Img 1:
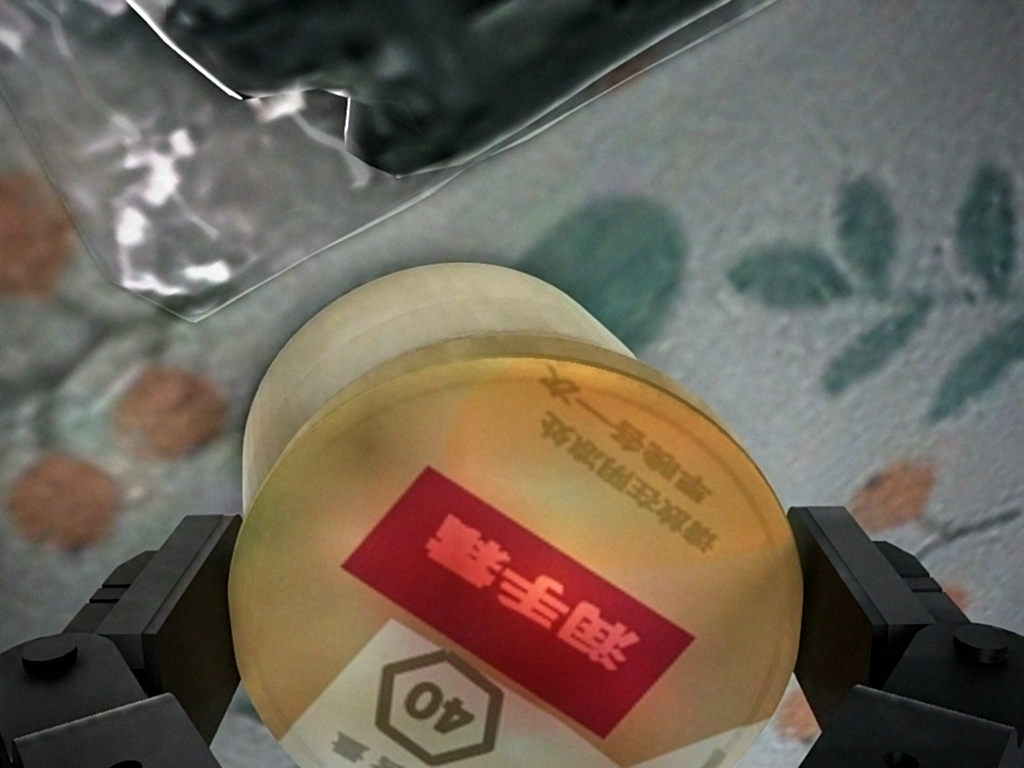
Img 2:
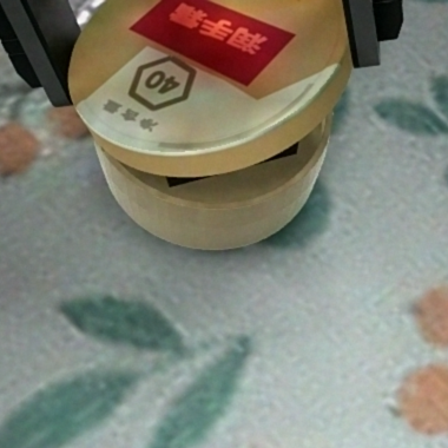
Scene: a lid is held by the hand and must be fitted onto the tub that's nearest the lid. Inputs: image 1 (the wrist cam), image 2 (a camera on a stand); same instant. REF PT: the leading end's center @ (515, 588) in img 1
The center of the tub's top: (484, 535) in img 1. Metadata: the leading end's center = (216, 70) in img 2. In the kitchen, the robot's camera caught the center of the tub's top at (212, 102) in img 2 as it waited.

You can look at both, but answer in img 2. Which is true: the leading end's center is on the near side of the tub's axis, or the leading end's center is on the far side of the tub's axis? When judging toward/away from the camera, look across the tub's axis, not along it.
far side

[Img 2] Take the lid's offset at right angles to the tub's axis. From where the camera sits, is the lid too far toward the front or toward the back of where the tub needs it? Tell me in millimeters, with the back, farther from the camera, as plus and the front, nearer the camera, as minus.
+1 mm

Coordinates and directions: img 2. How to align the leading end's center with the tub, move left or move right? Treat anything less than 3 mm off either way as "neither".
neither

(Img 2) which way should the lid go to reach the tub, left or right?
left

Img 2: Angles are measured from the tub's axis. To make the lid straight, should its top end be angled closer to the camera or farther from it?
It should be angled closer to the camera.

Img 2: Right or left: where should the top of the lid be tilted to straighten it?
right

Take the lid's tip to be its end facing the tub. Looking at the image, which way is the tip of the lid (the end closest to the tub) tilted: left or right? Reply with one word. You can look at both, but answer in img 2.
right

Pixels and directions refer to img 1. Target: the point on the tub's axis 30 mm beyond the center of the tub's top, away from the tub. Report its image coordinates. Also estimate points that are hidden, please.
(549, 678)

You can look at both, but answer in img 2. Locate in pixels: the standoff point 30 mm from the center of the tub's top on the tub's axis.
(214, 28)

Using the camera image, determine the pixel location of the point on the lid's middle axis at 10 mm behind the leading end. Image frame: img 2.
(205, 40)

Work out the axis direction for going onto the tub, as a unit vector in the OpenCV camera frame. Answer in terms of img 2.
[-0.12, 0.36, 0.93]

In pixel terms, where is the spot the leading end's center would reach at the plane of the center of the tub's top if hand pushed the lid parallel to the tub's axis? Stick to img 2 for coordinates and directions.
(215, 100)

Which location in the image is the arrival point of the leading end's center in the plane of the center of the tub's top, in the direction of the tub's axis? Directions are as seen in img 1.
(489, 531)
